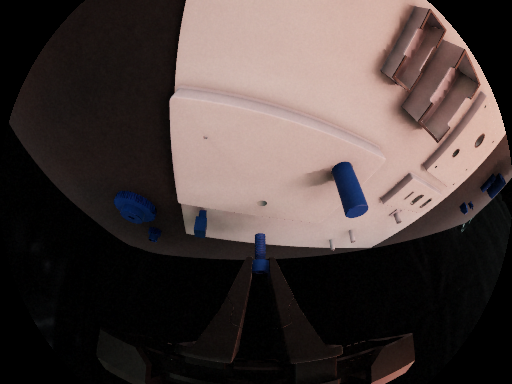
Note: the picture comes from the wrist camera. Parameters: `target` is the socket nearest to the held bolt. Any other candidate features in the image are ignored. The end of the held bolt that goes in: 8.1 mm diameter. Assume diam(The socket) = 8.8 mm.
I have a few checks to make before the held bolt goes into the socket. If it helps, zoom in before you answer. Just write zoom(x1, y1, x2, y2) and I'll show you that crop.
zoom(210, 170, 310, 270)
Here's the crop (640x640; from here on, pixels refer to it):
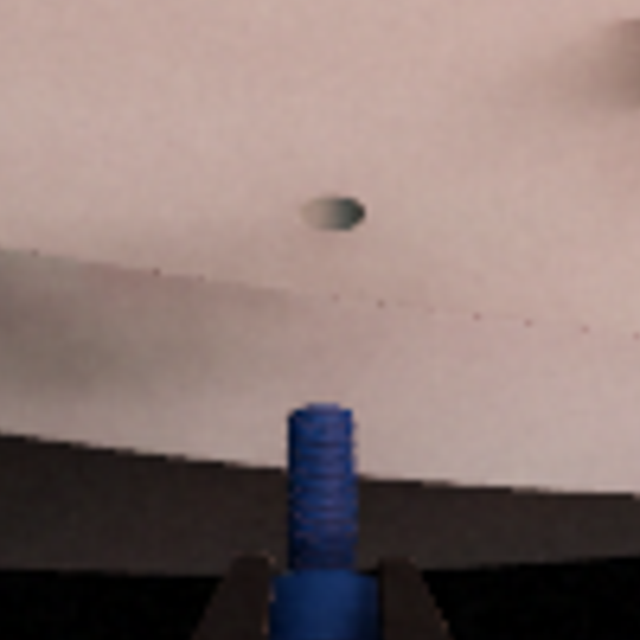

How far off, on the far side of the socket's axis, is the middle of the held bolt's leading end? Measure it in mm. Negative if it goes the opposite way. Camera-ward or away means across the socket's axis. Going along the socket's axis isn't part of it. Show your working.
Leading end at (321, 417), socket at (331, 214)
Gap along the axis ≈ 32.1 mm
Pushed straight in, it lands at (319, 192)
Its miss has a component of 22.7 px closer to the camera
Scale that way ≈ 4.1 px/mm
Offset = 22.7 / 4.1 = 5.5 mm
So: -5.5

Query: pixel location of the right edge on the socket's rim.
(364, 214)

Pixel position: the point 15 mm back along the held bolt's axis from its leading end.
(321, 538)

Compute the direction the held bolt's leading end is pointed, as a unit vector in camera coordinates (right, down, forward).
[0.01, -0.80, 0.60]

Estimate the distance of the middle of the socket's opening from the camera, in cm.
15.5 cm

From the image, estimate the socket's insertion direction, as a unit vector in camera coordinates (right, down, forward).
[0.01, -0.80, 0.60]

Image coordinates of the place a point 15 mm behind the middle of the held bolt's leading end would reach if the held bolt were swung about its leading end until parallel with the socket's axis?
(322, 538)
